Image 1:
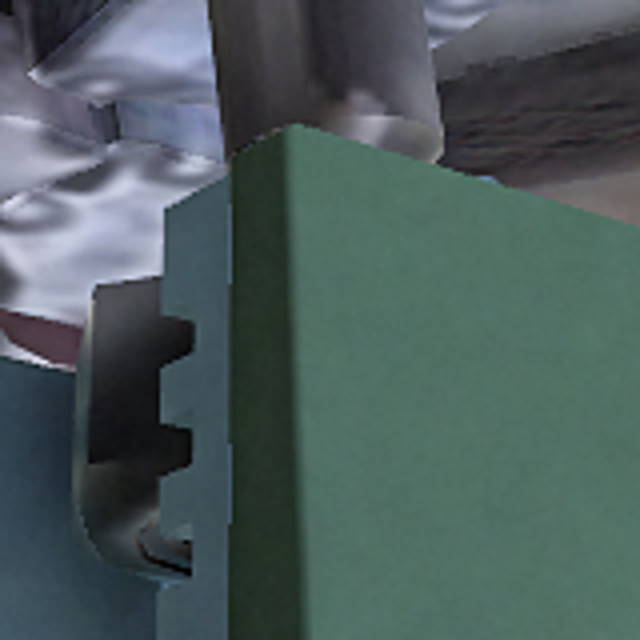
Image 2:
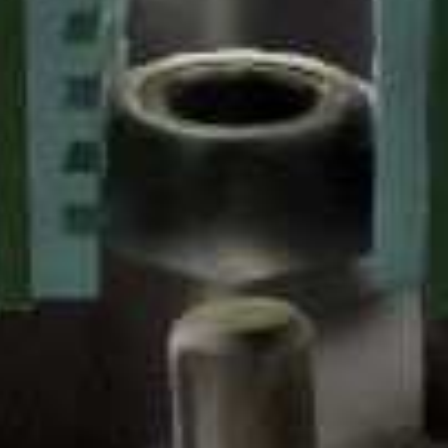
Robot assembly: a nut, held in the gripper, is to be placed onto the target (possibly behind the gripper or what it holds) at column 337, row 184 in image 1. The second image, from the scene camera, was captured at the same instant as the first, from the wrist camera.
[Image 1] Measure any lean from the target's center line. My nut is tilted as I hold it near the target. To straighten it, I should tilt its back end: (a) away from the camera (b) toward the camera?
a
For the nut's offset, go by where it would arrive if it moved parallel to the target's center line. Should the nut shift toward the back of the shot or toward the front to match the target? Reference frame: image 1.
Toward the back
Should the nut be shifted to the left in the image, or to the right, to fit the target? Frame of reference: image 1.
It should be shifted to the right.
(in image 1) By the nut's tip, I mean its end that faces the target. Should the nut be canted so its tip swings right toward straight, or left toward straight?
Left
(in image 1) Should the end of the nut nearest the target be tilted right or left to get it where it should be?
left
